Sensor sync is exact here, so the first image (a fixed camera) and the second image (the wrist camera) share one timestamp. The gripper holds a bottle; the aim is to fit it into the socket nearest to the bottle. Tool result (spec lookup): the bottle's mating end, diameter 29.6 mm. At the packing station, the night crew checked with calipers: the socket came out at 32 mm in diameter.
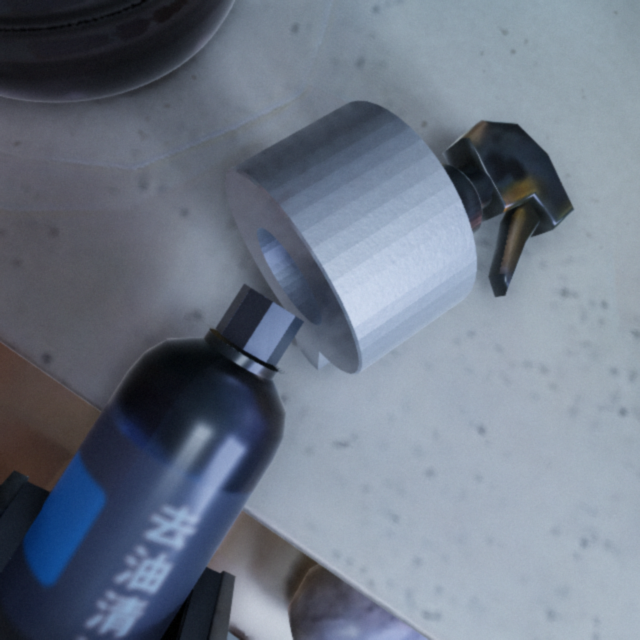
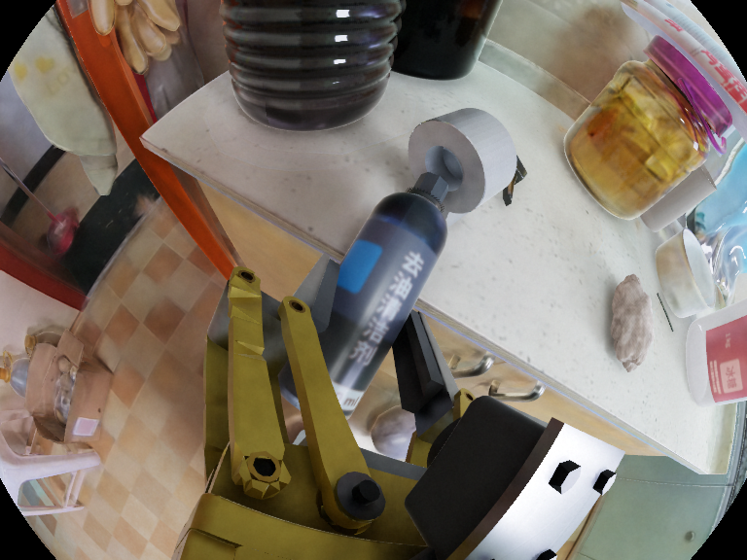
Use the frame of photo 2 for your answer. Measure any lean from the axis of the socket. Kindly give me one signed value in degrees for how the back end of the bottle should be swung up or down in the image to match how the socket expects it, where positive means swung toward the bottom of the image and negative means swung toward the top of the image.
-26°
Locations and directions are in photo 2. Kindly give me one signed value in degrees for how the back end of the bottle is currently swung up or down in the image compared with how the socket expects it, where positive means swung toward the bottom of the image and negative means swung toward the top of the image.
+26°
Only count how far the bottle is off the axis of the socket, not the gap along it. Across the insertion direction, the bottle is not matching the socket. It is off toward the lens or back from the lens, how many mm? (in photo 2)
Back from the lens, 8 mm.
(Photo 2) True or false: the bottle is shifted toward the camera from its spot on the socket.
False
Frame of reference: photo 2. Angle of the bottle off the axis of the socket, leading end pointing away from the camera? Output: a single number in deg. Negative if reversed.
-5
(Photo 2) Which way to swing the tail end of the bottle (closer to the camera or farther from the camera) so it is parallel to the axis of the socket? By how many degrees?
5° closer
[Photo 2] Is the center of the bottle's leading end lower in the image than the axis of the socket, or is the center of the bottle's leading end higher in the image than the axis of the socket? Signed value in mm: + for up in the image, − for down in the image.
-5
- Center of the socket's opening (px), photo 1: (288, 277)
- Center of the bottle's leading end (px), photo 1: (274, 302)
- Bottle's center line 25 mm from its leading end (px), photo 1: (228, 374)
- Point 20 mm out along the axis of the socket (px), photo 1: (228, 315)
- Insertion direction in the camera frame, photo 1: [0.81, -0.54, 0.22]
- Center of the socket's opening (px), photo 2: (443, 168)
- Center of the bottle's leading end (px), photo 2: (434, 182)
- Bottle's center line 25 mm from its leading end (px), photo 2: (418, 212)
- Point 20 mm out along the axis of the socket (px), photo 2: (422, 180)
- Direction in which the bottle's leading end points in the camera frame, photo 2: [0.49, -0.86, 0.14]
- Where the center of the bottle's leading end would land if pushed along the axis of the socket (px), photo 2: (440, 179)
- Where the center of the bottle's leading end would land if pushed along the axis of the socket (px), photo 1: (290, 292)
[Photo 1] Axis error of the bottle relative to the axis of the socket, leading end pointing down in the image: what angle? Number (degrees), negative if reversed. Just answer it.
-25
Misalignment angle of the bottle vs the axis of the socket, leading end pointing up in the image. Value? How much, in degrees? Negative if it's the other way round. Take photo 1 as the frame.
+25
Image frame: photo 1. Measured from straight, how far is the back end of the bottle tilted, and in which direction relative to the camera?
10°, away from the camera
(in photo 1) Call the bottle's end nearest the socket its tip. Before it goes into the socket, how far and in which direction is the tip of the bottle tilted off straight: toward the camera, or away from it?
10° toward the camera
